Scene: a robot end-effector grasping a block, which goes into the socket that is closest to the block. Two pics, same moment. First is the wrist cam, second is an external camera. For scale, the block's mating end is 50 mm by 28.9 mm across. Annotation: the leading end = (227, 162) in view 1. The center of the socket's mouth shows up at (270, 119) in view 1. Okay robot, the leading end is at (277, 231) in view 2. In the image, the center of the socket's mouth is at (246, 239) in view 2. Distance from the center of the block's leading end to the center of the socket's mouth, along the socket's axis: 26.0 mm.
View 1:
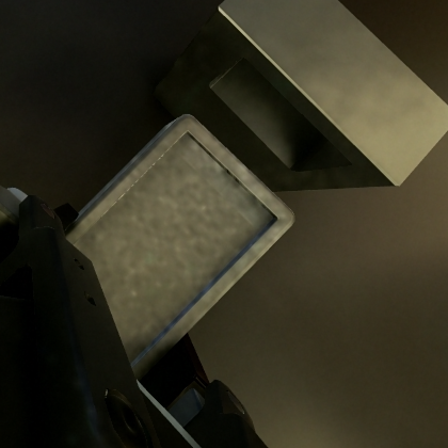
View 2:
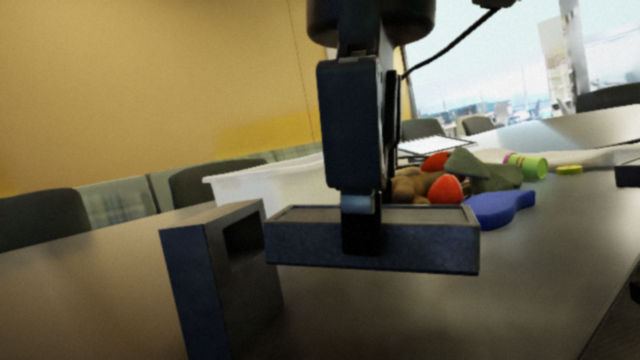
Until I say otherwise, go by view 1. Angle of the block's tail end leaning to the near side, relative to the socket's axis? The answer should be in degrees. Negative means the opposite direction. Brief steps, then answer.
If it were straight, the block would be seen about 67° from end-on
It's seen about 75° from end-on
Its tail end leans 75 - 67 = 8° to the far side, so its leading end points to the near side
Final answer: -8

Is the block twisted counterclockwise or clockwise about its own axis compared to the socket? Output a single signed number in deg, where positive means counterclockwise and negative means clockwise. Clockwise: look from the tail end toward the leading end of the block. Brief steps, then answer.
Across its leading end, its midline runs from (179, 116) to (277, 210)
Matched to the socket, that would run from (179, 116) to (276, 210)
So it's rolled about 0°
Final answer: 0

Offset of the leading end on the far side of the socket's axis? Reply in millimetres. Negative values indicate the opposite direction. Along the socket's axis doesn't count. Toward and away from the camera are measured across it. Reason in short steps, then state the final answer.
View 1: leading end at (227, 162), socket at (270, 119)
View 2: leading end at (277, 231), socket at (246, 239)
Let g be the gap along the axis, d the offset away from view 1's camera, and s the offset to the right in view 1
s ≈ -0.1 mm
In view 1 it looks 20.6 mm out along the axis: 0.85 g + 0.53 d = 20.6
In view 2 it looks -2.5 mm across the axis (down is positive): 0.89 d - 0.46 s = -2.5
Solving: g = 26.0 mm, d = -2.9 mm
Final answer: -2.9

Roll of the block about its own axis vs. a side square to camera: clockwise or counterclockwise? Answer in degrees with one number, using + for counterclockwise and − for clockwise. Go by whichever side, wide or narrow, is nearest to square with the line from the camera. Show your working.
Across its leading end, its midline runs from (179, 116) to (277, 210)
Square to the camera, that would run from (177, 119) to (283, 211)
So it's rolled about 13° clockwise
Final answer: -13
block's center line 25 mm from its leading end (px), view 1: (179, 211)
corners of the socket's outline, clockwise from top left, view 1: (207, 84), (243, 54), (353, 165), (293, 172)
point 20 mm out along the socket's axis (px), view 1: (236, 154)
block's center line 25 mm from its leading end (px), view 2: (312, 232)
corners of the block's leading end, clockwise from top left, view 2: (261, 220), (288, 204), (291, 241), (264, 264)
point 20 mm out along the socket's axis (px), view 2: (271, 236)
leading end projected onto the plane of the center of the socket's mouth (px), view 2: (245, 235)
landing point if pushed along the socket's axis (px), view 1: (273, 116)

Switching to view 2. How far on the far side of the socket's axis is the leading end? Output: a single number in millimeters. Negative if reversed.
-1.4
